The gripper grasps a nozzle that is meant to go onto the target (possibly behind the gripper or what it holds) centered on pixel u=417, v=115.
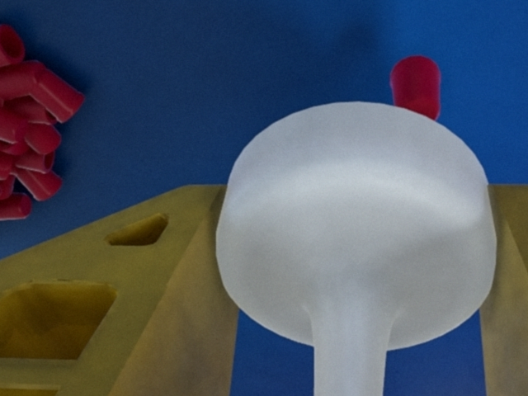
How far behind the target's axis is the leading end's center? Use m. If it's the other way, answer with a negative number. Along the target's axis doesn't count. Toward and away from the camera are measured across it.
-0.008
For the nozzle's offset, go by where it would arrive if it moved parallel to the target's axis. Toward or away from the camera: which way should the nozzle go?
Away from the camera
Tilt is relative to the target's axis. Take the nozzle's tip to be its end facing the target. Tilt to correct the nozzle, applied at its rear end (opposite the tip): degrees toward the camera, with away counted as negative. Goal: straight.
-2°
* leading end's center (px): [356, 208]
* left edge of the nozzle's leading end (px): [230, 211]
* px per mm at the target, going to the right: 6.3
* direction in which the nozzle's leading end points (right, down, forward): [0.08, -0.71, 0.70]
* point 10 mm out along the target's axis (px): [421, 157]
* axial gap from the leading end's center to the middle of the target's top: 0.028 m
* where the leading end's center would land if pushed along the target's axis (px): [359, 77]
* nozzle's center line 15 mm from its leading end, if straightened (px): [354, 307]
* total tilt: 2°
